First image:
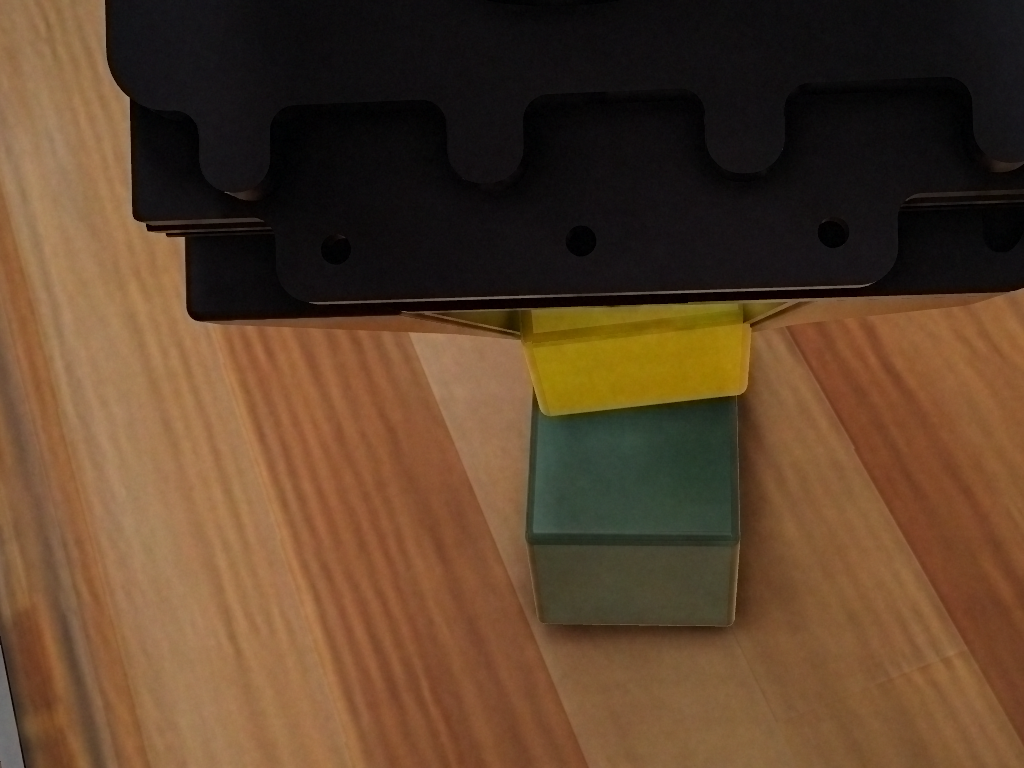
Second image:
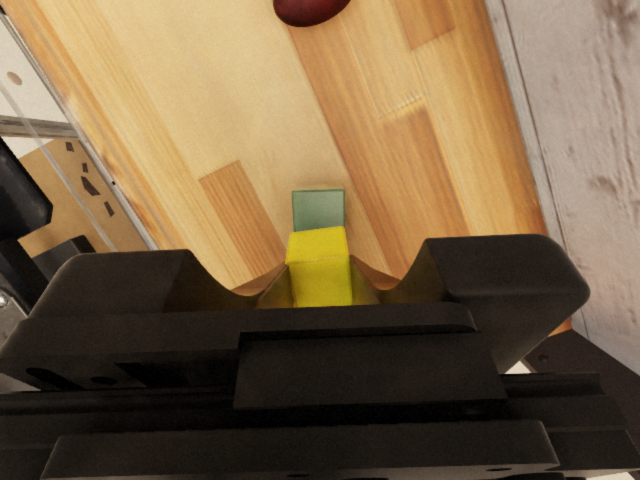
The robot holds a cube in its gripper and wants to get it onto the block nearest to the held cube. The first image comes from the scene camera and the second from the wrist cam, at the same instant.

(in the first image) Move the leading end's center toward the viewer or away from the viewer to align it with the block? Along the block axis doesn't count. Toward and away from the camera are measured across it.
Away

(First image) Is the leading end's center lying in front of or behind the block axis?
In front

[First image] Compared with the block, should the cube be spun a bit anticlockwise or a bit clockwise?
clockwise

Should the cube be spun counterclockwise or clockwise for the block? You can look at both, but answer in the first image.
Clockwise

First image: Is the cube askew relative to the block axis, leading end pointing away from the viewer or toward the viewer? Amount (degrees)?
Away, 14°

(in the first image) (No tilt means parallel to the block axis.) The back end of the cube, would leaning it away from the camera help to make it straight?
Yes

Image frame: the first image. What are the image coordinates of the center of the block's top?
(634, 358)

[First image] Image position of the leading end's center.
(632, 308)

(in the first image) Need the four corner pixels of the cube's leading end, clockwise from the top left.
(523, 224), (721, 200), (748, 396), (541, 420)

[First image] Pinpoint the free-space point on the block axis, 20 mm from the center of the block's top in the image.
(630, 277)

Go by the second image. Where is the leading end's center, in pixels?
(320, 252)

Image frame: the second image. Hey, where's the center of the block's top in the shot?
(319, 242)

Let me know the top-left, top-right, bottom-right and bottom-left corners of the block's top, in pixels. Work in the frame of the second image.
(290, 190), (345, 188), (346, 289), (296, 291)

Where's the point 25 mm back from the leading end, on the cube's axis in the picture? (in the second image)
(321, 280)

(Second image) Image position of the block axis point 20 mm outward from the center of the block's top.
(320, 252)

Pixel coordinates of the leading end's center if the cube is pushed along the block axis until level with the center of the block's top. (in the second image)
(320, 244)

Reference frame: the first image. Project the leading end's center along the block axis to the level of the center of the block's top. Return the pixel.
(635, 366)

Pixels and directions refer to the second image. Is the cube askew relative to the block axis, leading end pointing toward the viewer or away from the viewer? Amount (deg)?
Toward, 14°
